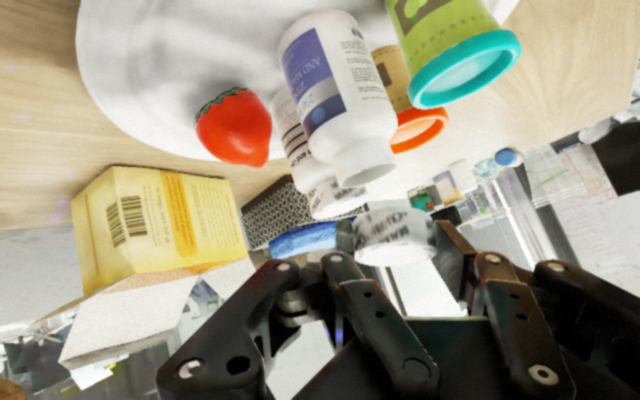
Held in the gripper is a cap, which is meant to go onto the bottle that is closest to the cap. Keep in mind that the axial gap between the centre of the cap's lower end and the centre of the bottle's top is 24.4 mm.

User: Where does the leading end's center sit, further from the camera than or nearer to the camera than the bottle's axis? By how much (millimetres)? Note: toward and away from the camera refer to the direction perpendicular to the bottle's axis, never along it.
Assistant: further, 2.9 mm

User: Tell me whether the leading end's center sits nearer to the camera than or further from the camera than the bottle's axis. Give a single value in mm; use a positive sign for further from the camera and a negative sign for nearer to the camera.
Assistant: 2.9

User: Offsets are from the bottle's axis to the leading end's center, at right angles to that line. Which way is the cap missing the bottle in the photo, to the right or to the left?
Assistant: It's missing it to the right.

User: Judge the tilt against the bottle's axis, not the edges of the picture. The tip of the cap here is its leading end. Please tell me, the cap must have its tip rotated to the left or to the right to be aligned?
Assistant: To the left.

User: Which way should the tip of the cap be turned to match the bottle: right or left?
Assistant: Left

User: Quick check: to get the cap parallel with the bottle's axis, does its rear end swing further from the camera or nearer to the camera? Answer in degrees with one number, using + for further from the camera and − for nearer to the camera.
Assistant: 16.3

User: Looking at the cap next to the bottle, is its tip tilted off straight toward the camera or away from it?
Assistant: Its tip is tilted off away from the camera.

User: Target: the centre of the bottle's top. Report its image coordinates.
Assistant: (368, 176)

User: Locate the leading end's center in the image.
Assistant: (391, 221)

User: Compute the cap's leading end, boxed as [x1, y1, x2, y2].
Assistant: [352, 205, 431, 234]

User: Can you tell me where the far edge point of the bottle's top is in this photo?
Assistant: (371, 182)

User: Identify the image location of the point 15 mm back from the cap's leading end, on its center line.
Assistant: (393, 251)

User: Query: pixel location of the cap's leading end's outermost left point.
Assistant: (352, 225)

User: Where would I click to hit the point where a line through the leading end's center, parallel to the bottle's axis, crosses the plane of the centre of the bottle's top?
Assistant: (373, 175)

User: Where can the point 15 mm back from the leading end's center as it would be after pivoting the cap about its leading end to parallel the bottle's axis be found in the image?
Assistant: (402, 250)
